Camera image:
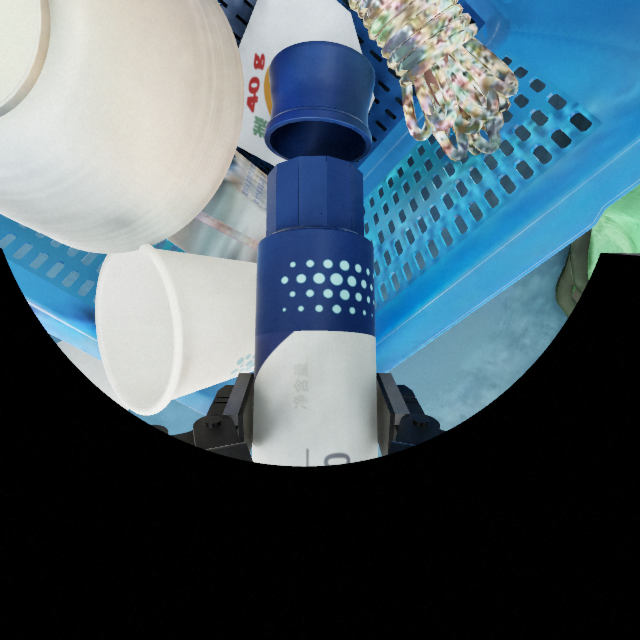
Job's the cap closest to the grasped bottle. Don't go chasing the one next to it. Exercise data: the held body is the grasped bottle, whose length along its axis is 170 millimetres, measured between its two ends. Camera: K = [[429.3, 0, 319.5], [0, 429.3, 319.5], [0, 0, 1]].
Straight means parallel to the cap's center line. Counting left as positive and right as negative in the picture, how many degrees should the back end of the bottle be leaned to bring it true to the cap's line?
3°
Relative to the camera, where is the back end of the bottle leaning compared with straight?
Toward the camera
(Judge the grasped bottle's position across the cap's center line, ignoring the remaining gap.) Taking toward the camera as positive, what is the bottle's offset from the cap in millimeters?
5 mm
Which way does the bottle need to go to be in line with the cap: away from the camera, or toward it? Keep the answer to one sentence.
It needs to go away from the camera.
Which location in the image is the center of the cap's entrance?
[317, 145]
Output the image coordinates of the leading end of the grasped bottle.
[315, 180]
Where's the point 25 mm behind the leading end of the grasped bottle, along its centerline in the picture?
[315, 235]
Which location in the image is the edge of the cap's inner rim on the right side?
[366, 148]
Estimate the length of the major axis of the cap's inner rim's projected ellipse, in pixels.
97
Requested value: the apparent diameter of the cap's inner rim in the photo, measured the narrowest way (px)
44
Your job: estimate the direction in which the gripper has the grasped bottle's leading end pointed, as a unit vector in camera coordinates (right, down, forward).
[0.00, -0.99, 0.16]
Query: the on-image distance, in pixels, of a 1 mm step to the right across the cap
2.2
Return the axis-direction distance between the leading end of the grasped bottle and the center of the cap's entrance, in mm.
18
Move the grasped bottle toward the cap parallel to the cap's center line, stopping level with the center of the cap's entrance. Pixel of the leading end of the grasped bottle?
[318, 140]
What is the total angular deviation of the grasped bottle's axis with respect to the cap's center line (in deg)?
8
